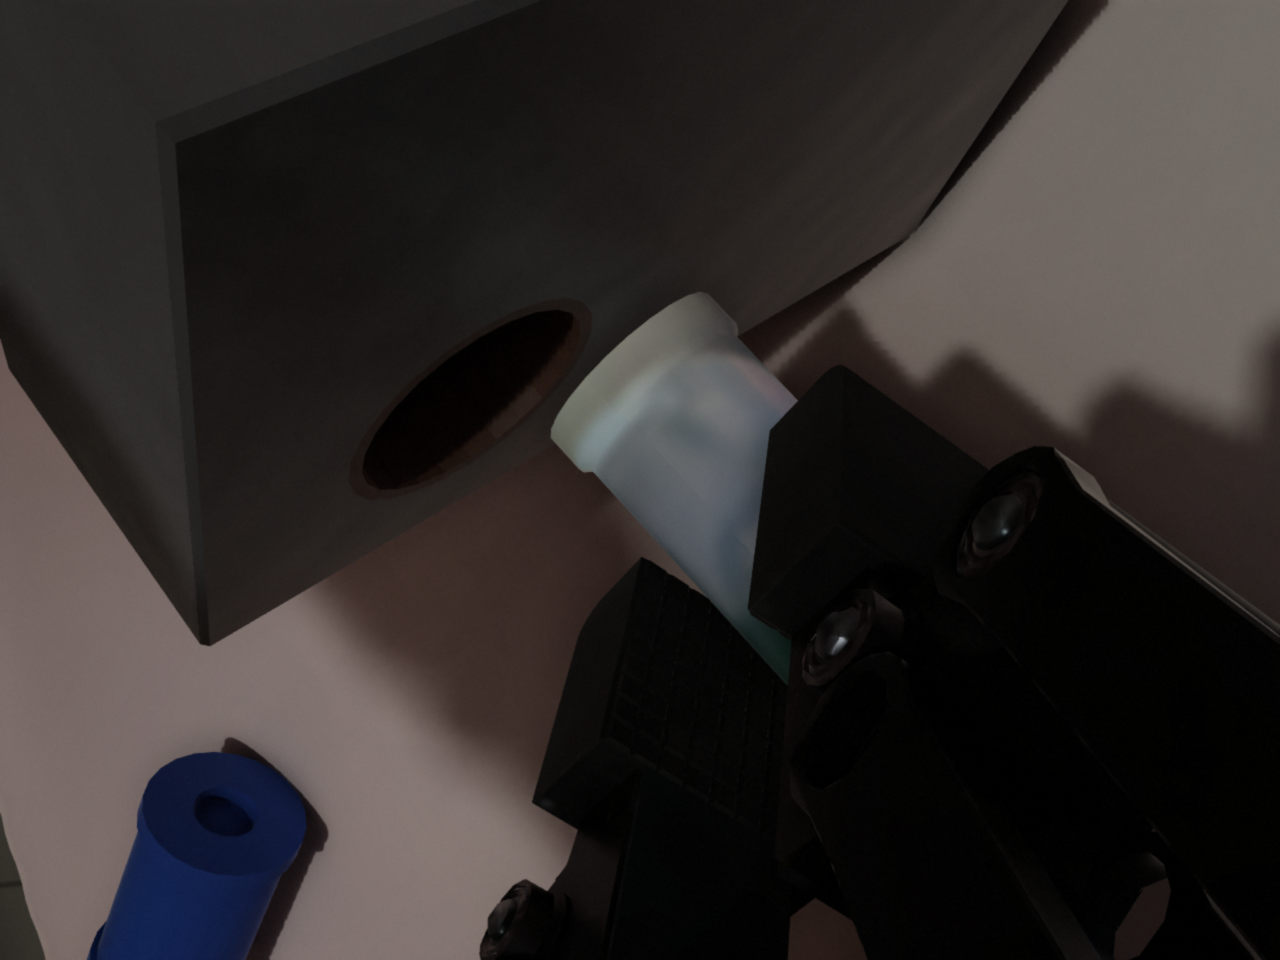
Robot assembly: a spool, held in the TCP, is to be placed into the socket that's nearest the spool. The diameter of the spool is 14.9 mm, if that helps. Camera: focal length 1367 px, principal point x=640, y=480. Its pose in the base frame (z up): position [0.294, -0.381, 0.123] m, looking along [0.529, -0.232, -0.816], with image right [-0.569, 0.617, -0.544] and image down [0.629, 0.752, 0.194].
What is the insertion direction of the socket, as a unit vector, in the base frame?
[0.00, -1.00, 0.00]
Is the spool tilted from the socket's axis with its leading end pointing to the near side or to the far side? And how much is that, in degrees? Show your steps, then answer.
If it were straight, the spool would be seen about 73° from end-on
It's seen about 77° from end-on
Its back end leans 77 - 73 = 4° to the far side, so its leading end points to the near side
Answer: Near side, 4 degrees
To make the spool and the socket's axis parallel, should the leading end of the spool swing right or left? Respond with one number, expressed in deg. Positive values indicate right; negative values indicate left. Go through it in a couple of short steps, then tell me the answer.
Leading end at x=630, y=368
10 mm back along its center line: x=726, y=471
If it were straight, that would be at x=720, y=475
The difference has a component of 7.9 px right
At about 14.49 px/mm, that's 7.9 / 14.49 = 0.5 mm
Its back end leans asin(0.5 / 10) = 3° that way, so its leading end points left
Answer: 3
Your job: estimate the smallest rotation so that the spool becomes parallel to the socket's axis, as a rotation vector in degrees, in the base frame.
[5, 0, 0]
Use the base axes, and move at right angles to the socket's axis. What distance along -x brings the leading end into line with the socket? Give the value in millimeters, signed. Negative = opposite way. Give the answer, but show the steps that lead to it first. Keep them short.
Move right ≈ -9.7 mm, along [-0.84, 0.00, -0.55]
Move to the far side ≈ -6.9 mm, along [0.55, 0.00, -0.84]
x: -9.7 × -0.84 + -6.9 × 0.55 = 4.4 mm
Answer: -4.4
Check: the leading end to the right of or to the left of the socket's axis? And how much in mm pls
Right, 9.7 mm
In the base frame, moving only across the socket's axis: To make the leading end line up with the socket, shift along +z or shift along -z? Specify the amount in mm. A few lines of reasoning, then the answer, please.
Move right ≈ -9.7 mm, along [-0.84, 0.00, -0.55]
Move to the far side ≈ -6.9 mm, along [0.55, 0.00, -0.84]
z: -9.7 × -0.55 + -6.9 × -0.84 = 11.1 mm
Answer: +z, 11.1 mm
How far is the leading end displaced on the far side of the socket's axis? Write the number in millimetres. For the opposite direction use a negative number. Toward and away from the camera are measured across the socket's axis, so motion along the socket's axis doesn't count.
6.9
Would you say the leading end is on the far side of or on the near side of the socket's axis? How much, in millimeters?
Far side, 6.9 mm
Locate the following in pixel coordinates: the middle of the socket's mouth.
x=474, y=402
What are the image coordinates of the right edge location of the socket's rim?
x=577, y=318
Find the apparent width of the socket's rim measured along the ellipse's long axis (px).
267 px
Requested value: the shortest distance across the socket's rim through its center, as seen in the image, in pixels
93 px
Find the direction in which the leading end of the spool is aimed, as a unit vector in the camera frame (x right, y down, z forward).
[-0.67, -0.73, 0.16]
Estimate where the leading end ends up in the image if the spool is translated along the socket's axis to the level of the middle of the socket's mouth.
x=606, y=339
